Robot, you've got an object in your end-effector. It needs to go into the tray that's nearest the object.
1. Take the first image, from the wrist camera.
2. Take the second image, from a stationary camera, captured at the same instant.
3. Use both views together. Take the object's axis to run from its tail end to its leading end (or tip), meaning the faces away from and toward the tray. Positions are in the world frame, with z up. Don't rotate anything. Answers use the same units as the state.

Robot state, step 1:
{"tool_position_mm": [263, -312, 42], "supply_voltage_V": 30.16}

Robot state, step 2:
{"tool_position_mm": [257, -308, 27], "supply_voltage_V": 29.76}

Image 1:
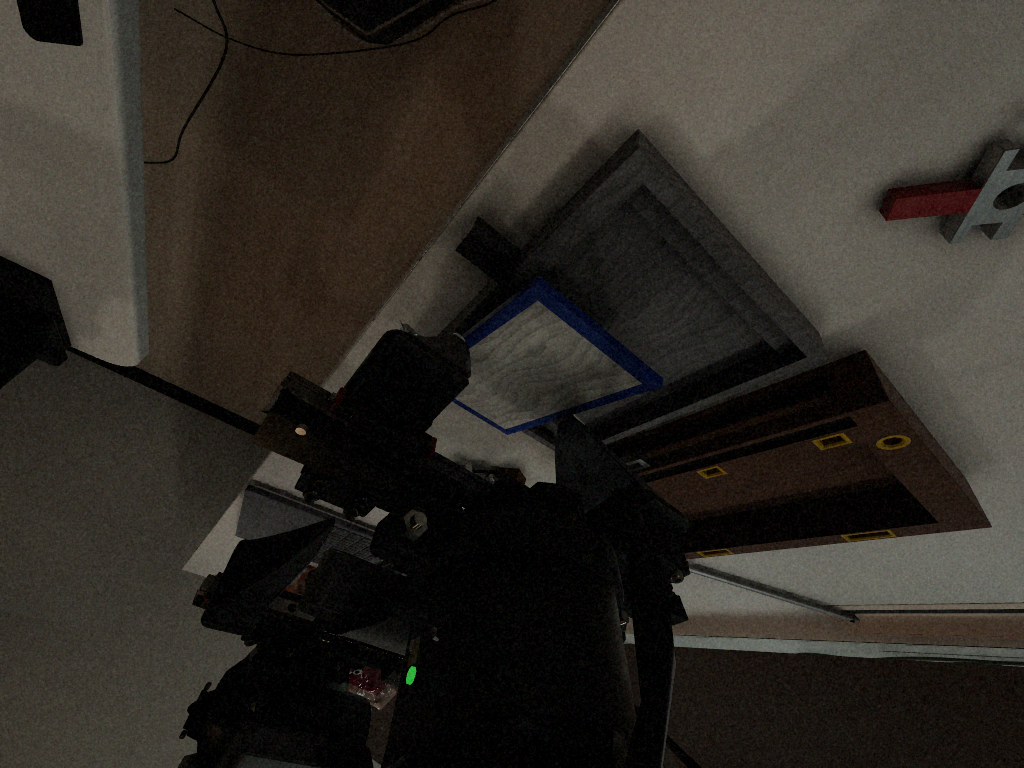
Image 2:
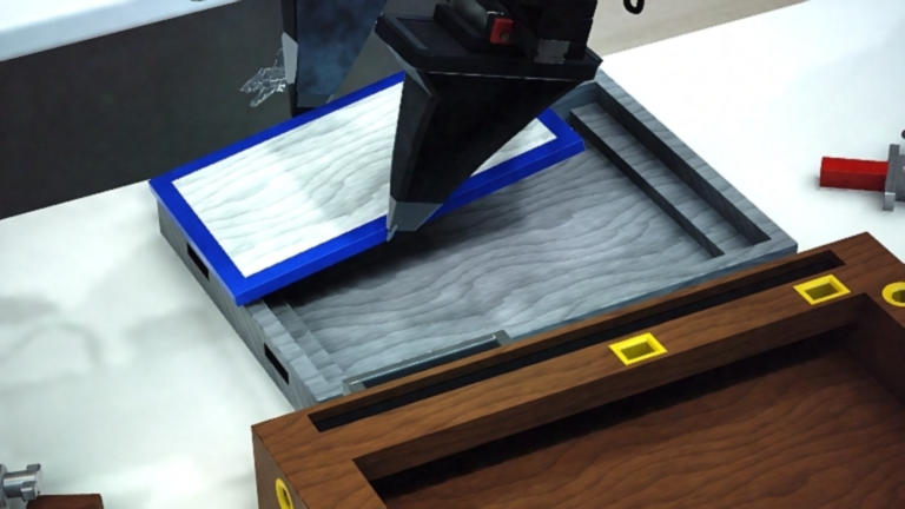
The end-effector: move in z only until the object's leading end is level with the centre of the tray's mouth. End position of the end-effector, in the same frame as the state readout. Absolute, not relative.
[257, -308, 17]
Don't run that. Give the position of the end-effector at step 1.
[263, -312, 42]
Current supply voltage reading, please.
29.76 V
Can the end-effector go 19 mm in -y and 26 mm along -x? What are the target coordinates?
[231, -327, 27]
